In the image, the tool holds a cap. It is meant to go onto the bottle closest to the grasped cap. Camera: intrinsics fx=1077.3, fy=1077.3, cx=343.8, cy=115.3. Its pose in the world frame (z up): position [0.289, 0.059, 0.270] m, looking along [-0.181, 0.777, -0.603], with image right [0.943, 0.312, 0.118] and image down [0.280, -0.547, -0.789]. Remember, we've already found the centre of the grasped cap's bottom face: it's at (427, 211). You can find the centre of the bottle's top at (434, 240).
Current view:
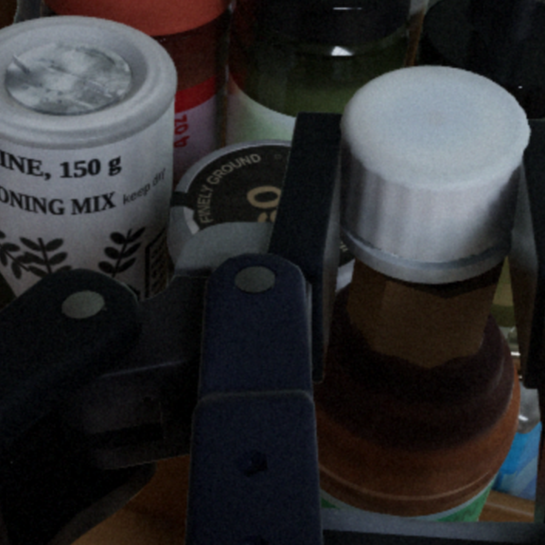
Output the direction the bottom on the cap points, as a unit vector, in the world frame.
[0.09, 0.08, -0.99]
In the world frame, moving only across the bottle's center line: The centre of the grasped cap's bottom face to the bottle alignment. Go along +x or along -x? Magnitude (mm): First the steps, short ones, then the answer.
Move right ≈ 2.2 mm, along [0.99, 0.10, 0.00]
Move to the far side ≈ 0.2 mm, along [-0.10, 0.99, 0.00]
x: 2.2 × 0.99 + 0.2 × -0.1 = 2.2 mm
Answer: 2.2 mm +x
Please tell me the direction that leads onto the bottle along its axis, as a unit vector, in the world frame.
[0.00, 0.00, -1.00]
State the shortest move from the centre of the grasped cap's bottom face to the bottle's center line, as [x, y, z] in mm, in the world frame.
[2.1, 0.4, 0.0]
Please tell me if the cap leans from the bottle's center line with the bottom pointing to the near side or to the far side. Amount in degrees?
4° to the far side
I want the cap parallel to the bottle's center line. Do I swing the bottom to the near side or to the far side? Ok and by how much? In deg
4° to the near side
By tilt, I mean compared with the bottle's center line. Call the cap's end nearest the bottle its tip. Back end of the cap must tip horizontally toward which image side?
Right
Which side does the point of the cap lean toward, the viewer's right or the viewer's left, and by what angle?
The viewer's right, 5°
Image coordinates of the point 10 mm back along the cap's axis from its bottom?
(431, 165)
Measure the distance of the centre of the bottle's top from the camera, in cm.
17.5 cm
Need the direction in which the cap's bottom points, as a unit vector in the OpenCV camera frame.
[-0.01, 0.76, 0.65]
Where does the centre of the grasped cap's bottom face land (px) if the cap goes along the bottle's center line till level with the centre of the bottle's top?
(421, 238)
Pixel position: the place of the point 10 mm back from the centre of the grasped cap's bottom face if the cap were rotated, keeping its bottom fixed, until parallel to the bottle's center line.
(437, 163)
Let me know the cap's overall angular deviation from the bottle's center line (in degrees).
7
